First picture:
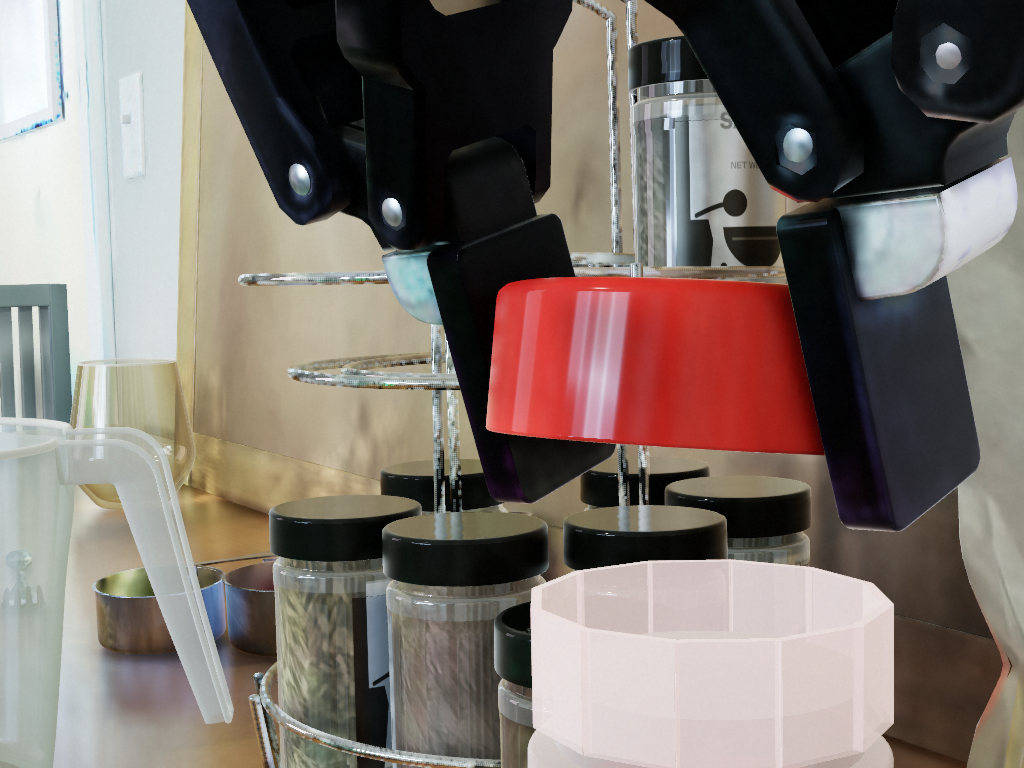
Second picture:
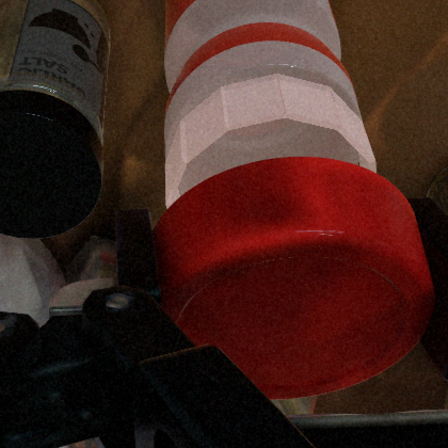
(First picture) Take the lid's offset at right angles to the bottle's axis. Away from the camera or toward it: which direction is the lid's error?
Toward the camera.
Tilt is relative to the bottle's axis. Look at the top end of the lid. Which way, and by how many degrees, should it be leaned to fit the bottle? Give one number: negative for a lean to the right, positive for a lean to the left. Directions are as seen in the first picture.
+4°
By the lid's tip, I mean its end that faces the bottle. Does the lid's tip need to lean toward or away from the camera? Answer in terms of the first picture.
It needs to lean away from the camera.
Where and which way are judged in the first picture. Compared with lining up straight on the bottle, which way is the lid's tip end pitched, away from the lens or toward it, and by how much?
Toward the lens, 5°
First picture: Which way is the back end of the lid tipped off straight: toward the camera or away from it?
The back end is tipped away from the camera.
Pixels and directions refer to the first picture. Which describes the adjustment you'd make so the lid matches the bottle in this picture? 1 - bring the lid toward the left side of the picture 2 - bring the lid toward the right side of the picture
2
